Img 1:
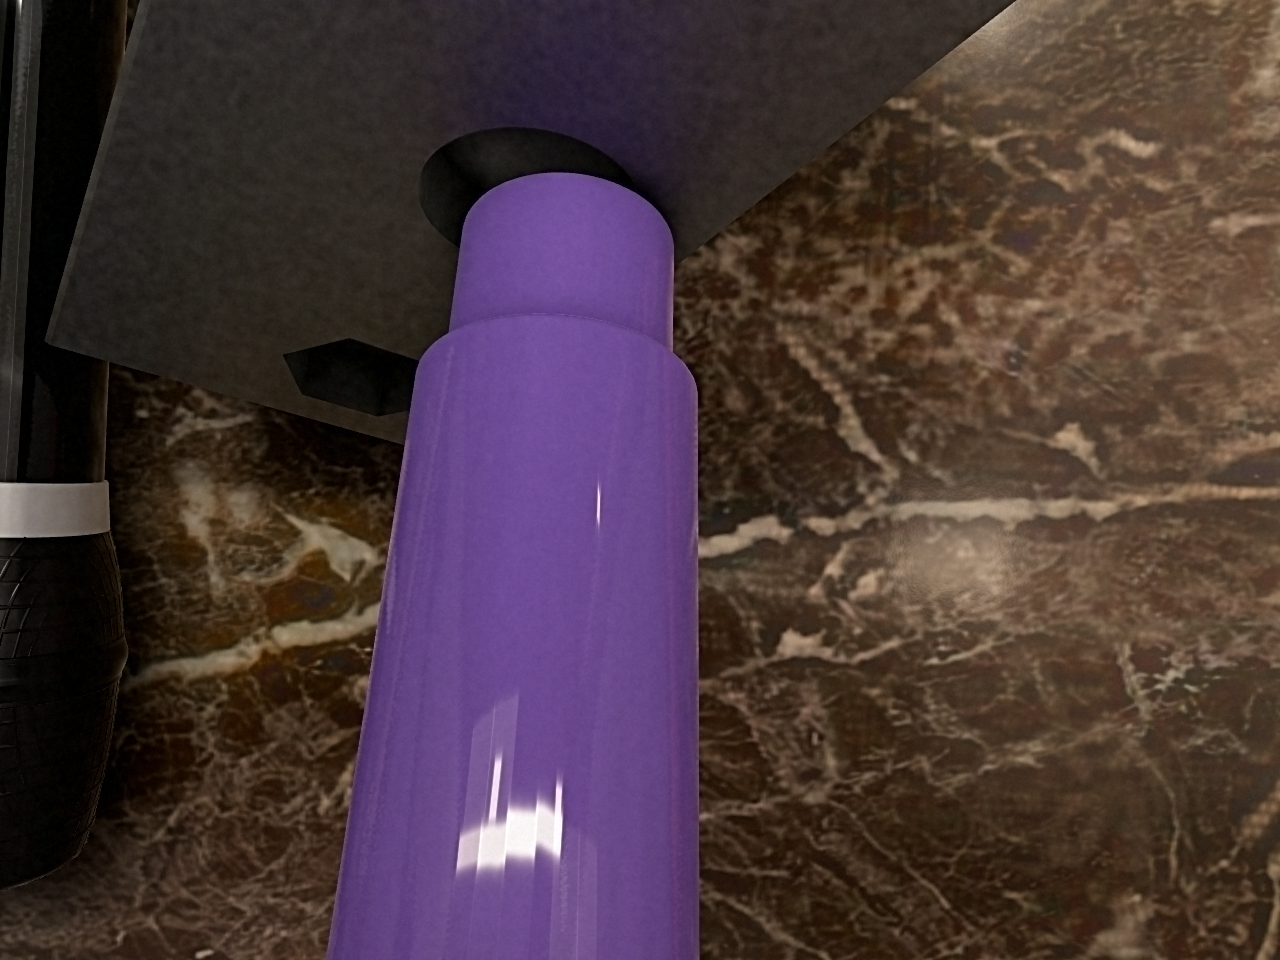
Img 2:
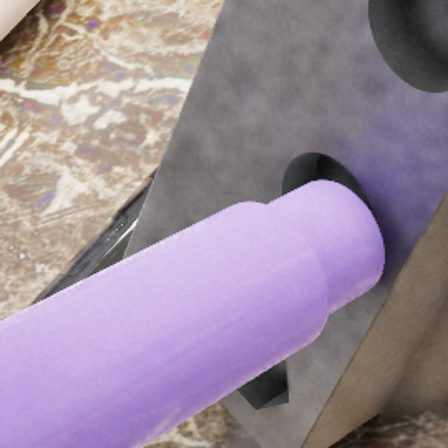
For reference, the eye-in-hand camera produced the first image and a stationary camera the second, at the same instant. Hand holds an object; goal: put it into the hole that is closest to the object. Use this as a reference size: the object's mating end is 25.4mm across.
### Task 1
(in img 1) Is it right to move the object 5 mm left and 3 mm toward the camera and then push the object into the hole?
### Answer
Yes. It's already straight, so go ahead.
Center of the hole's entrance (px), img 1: (530, 206)
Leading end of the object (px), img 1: (569, 238)
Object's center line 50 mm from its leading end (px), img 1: (539, 646)
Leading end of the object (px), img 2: (340, 235)
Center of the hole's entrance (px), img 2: (327, 211)
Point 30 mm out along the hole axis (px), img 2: (225, 267)
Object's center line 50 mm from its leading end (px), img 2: (164, 333)
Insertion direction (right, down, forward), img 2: [0.69, -0.37, 0.62]
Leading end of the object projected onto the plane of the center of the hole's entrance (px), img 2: (345, 232)
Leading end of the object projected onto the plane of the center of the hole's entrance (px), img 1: (570, 228)
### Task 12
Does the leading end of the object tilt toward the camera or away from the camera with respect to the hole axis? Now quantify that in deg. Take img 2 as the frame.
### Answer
0 degrees
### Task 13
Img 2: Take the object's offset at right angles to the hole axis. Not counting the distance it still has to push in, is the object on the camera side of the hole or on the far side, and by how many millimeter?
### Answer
On the camera side, 2 mm.
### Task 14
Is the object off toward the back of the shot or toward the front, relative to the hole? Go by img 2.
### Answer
Toward the front
